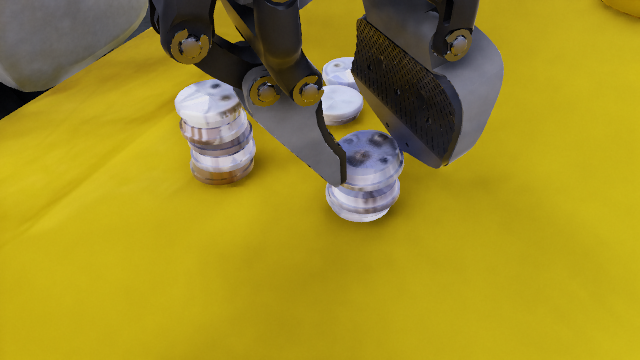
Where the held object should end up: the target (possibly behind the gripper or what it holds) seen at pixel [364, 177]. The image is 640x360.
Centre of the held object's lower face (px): (366, 165)
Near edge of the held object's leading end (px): (366, 192)
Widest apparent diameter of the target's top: 64 px
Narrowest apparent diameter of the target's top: 41 px
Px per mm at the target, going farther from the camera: 1.8
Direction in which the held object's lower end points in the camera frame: [0.17, 0.69, 0.70]
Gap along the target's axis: 8 mm
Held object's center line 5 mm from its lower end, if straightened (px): (367, 154)
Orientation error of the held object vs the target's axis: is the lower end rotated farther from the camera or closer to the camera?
Farther
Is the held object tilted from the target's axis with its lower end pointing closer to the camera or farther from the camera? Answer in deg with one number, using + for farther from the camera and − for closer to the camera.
+6
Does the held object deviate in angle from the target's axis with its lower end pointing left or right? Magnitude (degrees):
Right, 7°
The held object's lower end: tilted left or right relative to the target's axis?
Right
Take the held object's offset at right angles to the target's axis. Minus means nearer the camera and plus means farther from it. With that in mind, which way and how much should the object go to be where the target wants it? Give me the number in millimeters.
+3 mm
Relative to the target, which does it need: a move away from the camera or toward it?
away
